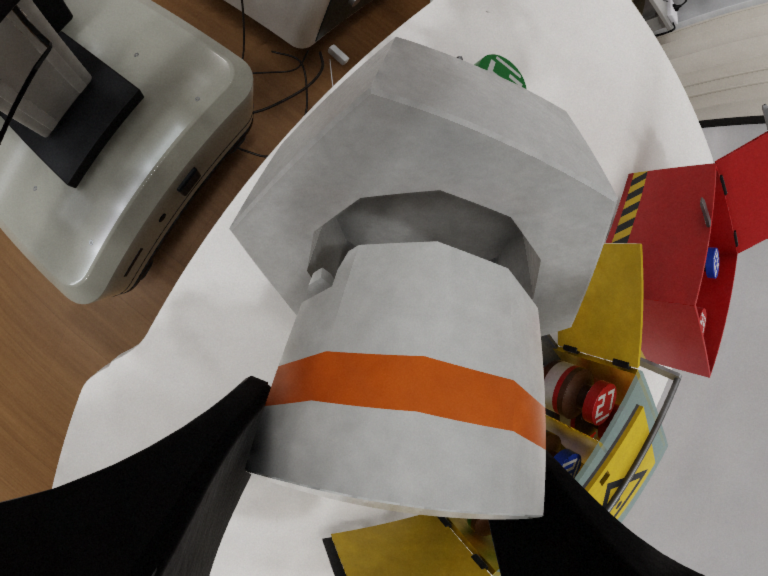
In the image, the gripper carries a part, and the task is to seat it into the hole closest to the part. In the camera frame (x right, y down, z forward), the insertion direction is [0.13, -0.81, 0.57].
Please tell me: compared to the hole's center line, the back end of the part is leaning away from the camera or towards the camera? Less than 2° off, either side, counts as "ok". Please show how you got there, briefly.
If it were straight, the part would be seen about 61° from end-on
It's seen about 58° from end-on
Its back end leans 61 - 58 = 3° towards the camera, so its leading end points away from the camera
Answer: towards
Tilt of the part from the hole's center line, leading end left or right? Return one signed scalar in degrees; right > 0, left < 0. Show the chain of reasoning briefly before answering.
Leading end at (419,325)
30 mm back along its center line: (403,432)
If it were straight, that would be at (408,434)
The difference has a component of 5.4 px left
At about 4.27 px/mm, that's 5.4 / 4.27 = 1.3 mm
Its back end leans asin(1.3 / 30) = 2° that way, so its leading end points right
Answer: 2
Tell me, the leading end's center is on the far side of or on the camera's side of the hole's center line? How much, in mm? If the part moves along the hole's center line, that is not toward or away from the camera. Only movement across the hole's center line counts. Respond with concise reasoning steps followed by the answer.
Leading end at (419,325), hole at (422,284)
Gap along the axis ≈ 10.0 mm
Pushed straight in, it lands at (422,295)
Its miss has a component of 10.9 px away from the camera
Scale that way ≈ 2.05 px/mm
Offset = 10.9 / 2.05 = 5.3 mm
Answer: far side, 5.3 mm
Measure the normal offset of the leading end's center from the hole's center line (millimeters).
5.3 mm
